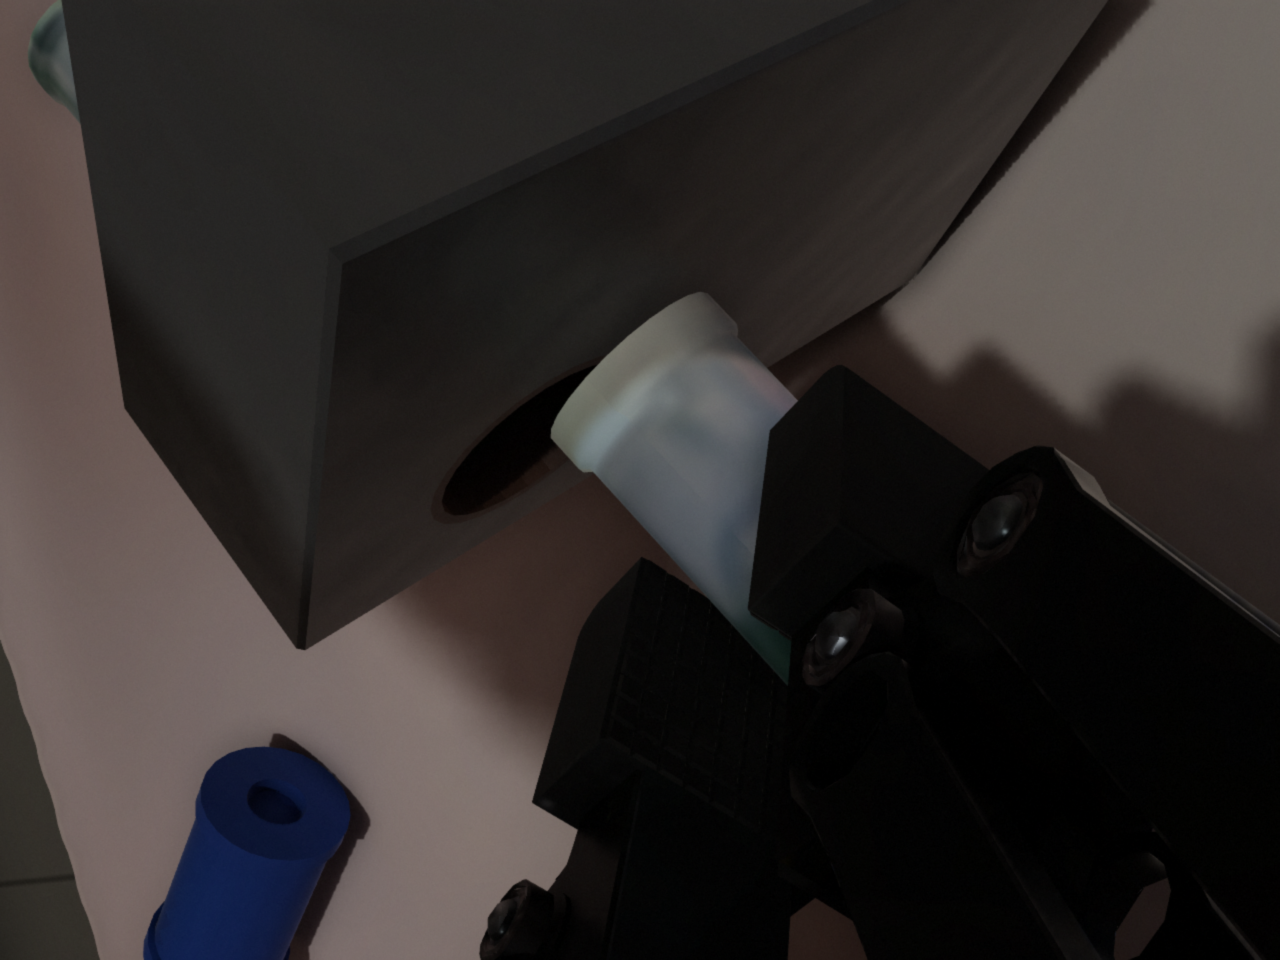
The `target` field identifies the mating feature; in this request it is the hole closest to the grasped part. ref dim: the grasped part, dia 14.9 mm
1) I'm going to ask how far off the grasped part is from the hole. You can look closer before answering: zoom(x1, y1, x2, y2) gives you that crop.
zoom(320, 0, 1000, 680)
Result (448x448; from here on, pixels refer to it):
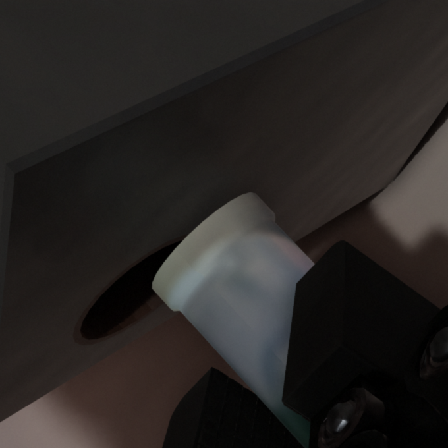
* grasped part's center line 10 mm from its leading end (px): x=268, y=310
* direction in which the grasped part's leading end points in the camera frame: [-0.67, -0.73, 0.16]
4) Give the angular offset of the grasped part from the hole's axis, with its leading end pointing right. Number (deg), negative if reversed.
-3.1
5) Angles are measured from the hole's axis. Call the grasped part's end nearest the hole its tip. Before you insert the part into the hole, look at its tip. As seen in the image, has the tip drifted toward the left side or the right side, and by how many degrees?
The left side, 3.1 degrees
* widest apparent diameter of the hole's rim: 151 px
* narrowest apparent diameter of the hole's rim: 45 px
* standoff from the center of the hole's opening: 2.8 mm
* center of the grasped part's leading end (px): x=204, y=242
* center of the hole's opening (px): x=142, y=290
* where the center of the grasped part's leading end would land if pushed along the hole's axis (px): x=188, y=223
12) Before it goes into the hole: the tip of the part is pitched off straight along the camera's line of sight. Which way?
Toward the lens
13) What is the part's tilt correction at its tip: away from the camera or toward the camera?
The tip needs 4.1° away from the camera.
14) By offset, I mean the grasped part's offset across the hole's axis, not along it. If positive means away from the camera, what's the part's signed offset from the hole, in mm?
-8.1 mm
